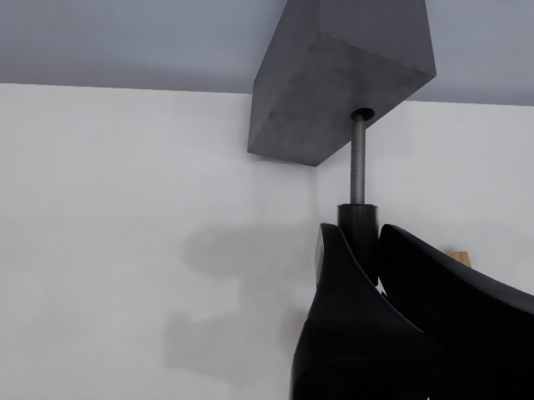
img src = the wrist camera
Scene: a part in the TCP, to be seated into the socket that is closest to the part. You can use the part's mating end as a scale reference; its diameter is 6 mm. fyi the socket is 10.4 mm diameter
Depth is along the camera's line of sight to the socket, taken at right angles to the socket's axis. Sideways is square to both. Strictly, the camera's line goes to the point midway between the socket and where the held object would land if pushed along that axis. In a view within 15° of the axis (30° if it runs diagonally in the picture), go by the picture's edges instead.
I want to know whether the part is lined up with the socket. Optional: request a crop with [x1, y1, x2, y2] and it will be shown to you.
[330, 70, 450, 190]
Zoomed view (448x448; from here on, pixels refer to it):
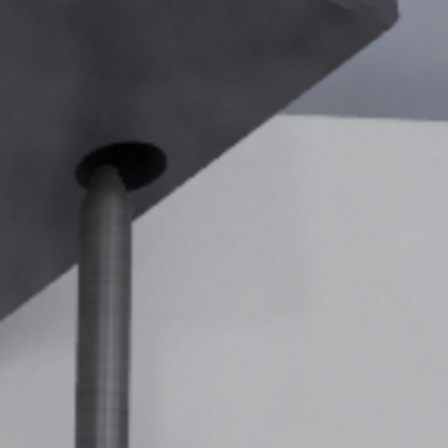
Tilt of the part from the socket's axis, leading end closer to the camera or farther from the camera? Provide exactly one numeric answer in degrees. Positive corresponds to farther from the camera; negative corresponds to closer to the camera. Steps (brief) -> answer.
If it were straight, the part would be seen about 56° from end-on
It's seen about 68° from end-on
Its rear end leans 68 - 56 = 12° farther from the camera, so its leading end points closer to the camera
=> -12
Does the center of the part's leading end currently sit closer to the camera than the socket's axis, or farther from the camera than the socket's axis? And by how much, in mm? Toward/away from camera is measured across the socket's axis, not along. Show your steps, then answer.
Leading end at [106, 167], socket at [120, 168]
Gap along the axis ≈ 0.8 mm
Pushed straight in, it lands at [106, 161]
Its miss has a component of 9.3 px closer to the camera
Scale that way ≈ 4.93 px/mm
Offset = 9.3 / 4.93 = 1.9 mm
=> closer, 1.9 mm
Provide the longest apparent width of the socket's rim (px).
94 px
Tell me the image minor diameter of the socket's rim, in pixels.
50 px
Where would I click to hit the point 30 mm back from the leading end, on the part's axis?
[102, 417]
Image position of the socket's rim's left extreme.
[74, 175]
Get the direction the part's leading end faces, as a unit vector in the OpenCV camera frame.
[0.04, -1.00, 0.07]
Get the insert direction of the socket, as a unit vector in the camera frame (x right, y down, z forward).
[0.06, -0.95, 0.29]
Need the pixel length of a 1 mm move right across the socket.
9.0
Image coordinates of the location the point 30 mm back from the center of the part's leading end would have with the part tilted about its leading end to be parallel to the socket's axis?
[117, 401]
